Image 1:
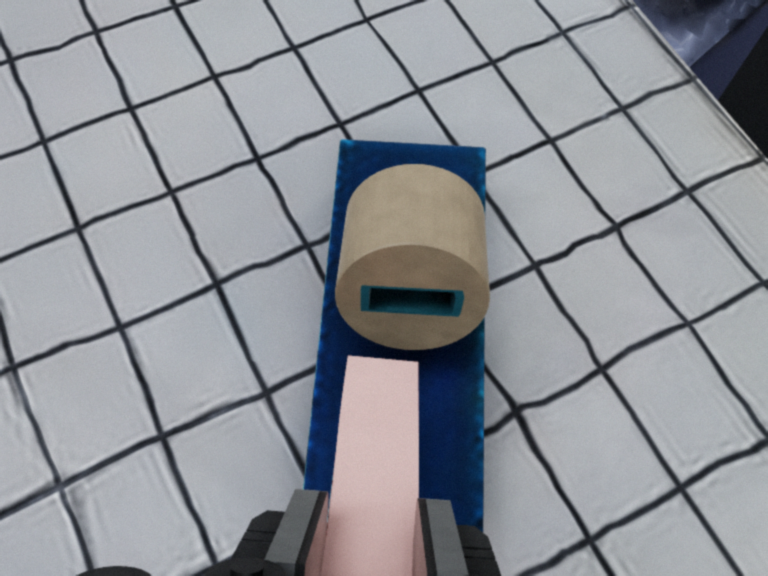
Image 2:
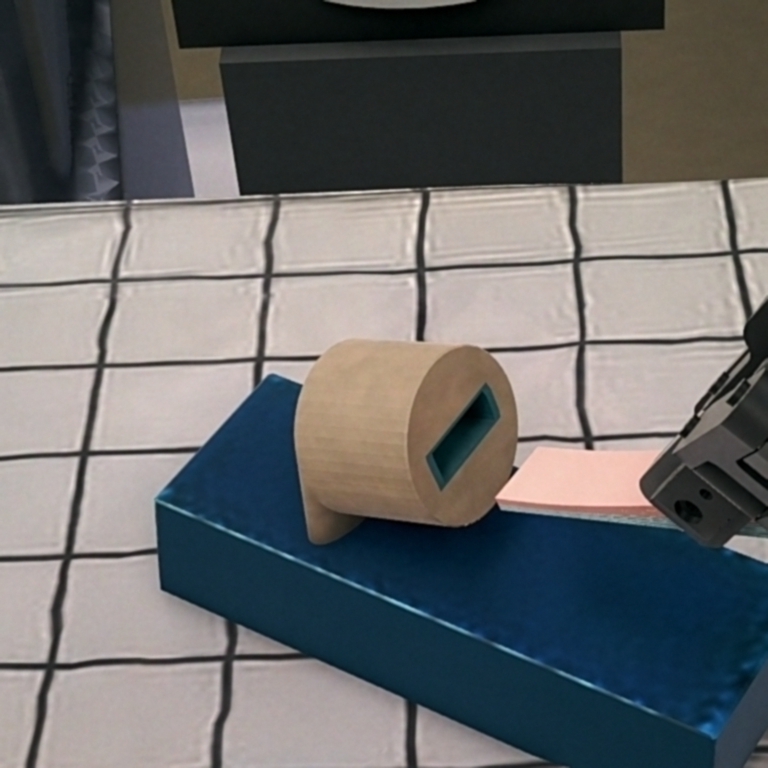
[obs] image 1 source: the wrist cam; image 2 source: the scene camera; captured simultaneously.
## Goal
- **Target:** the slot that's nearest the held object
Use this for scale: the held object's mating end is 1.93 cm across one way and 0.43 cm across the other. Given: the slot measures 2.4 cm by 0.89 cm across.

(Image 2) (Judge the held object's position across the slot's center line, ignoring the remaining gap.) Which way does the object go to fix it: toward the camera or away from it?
Away from the camera, 1 mm.
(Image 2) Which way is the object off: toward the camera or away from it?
Toward the camera, 1 mm.
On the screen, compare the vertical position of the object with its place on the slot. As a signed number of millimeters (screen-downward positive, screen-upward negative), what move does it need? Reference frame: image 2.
-9 mm
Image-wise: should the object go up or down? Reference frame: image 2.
Up
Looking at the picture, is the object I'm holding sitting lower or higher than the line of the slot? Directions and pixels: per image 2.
lower
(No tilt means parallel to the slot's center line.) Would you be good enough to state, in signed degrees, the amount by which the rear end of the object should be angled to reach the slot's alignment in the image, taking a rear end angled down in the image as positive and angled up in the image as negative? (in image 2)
+3°
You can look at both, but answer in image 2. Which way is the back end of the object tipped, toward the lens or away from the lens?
Toward the lens
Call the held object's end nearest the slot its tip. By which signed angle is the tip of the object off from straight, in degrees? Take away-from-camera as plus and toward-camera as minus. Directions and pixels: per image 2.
+3°
